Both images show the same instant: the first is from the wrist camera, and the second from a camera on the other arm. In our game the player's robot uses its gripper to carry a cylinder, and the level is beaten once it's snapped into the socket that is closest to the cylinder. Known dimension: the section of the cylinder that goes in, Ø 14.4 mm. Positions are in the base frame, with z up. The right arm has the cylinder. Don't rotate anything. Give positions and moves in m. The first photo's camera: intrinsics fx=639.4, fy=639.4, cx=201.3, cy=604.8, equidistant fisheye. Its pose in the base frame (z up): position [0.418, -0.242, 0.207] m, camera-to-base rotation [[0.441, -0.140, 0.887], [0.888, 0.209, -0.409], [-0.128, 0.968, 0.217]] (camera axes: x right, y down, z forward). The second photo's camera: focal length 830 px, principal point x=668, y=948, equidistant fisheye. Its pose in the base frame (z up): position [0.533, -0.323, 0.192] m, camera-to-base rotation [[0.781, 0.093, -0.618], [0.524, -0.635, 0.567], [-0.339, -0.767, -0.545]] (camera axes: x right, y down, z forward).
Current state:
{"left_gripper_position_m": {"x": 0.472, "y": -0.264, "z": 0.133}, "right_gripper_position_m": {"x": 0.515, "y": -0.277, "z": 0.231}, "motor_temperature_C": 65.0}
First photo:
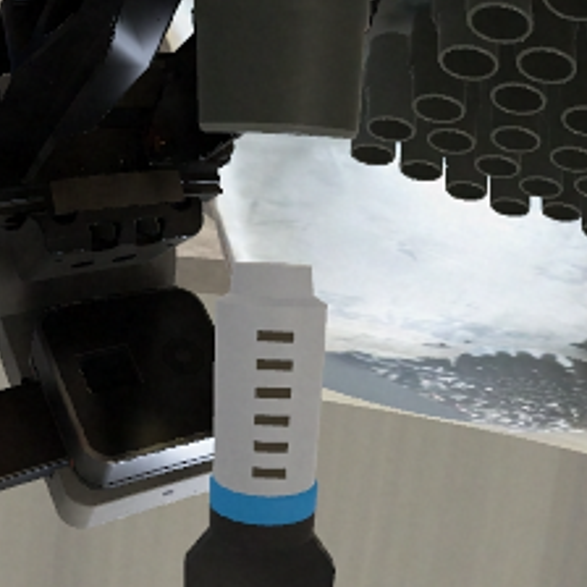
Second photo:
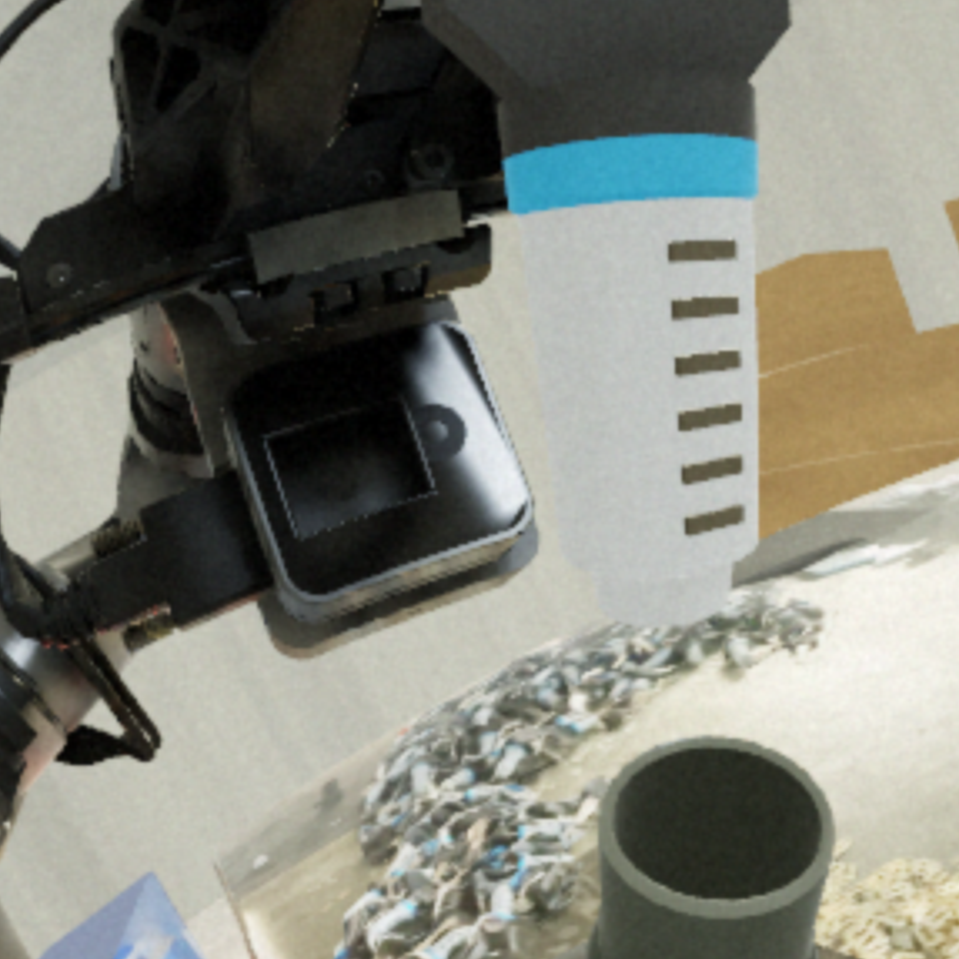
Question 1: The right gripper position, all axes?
{"x": 0.515, "y": -0.277, "z": 0.231}
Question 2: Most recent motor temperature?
65.0 C
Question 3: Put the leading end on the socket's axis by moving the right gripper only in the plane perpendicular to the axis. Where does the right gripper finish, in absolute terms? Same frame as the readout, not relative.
{"x": 0.522, "y": -0.280, "z": 0.227}
